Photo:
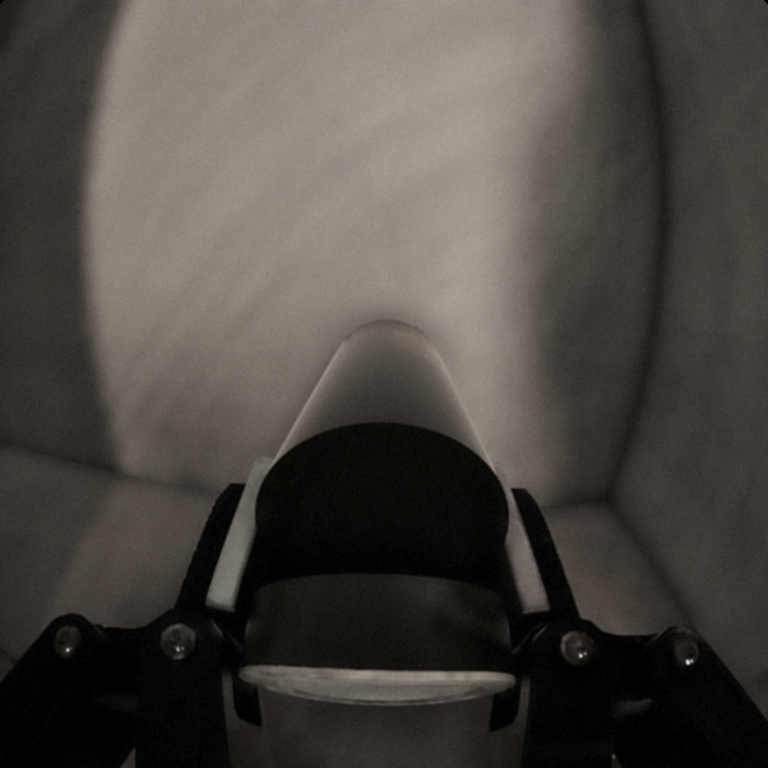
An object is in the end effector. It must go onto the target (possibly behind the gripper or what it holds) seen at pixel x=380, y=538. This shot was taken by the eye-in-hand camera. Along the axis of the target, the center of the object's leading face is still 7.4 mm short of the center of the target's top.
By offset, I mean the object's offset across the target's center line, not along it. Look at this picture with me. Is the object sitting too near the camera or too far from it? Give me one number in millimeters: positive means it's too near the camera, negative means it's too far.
-12.7 mm
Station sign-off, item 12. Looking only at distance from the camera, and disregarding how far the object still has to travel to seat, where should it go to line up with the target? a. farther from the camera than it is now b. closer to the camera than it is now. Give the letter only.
b
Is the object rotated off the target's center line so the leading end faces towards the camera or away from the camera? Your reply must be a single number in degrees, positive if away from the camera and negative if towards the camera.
-17.9
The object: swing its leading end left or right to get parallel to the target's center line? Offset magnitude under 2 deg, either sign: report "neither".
neither
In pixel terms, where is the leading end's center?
x=377, y=622
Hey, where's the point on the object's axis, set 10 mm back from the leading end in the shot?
x=375, y=679
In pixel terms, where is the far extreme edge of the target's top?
x=376, y=613
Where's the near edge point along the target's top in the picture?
x=385, y=420
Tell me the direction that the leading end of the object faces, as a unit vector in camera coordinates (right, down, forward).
[0.02, -0.59, 0.80]
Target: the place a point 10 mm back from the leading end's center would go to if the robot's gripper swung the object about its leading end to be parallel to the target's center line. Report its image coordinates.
x=375, y=673
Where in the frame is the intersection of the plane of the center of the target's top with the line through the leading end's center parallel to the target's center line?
x=379, y=589
